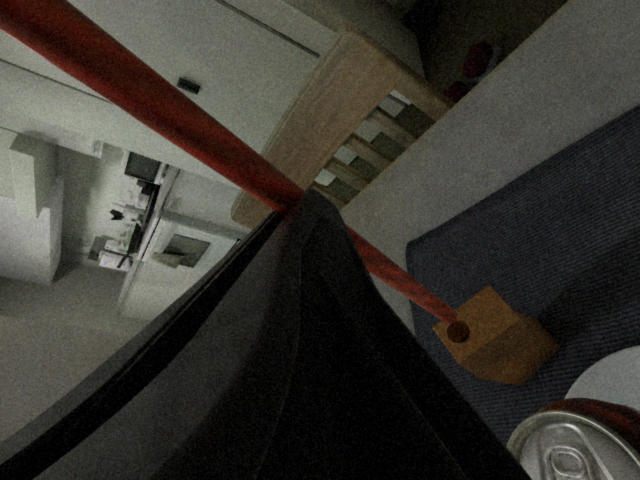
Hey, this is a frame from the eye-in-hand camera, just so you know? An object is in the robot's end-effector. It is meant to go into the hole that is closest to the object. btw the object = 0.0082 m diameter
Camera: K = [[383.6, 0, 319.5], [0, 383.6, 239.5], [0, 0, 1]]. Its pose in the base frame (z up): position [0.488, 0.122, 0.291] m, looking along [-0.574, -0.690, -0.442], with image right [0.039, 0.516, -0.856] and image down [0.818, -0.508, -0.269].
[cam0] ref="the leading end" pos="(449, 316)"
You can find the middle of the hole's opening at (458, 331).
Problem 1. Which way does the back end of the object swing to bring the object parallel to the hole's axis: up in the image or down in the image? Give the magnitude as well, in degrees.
6 degrees up
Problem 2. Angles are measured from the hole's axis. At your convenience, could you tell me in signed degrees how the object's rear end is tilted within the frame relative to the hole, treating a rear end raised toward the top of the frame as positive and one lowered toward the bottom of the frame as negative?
-6°
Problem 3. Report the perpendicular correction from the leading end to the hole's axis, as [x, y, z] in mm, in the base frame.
[-2.5, -4.7, 2.4]
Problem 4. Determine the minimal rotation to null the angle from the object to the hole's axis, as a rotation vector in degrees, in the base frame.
[1, -5, 3]
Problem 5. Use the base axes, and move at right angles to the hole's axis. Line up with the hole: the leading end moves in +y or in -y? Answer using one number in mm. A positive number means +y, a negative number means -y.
-4.7
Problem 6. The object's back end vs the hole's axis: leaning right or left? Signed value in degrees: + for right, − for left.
1
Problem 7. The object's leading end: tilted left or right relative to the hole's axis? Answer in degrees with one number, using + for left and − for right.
1
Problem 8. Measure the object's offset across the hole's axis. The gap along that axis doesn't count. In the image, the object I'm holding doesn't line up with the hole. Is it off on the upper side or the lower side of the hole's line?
lower
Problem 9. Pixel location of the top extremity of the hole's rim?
(456, 321)
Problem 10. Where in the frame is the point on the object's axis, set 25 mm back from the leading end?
(436, 306)
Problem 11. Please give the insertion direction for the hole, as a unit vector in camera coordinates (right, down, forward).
[0.55, 0.43, 0.72]
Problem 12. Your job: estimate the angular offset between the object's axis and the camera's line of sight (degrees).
18
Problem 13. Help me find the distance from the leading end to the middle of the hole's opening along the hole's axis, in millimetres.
37.2
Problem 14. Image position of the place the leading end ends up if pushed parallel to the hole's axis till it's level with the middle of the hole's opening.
(467, 333)
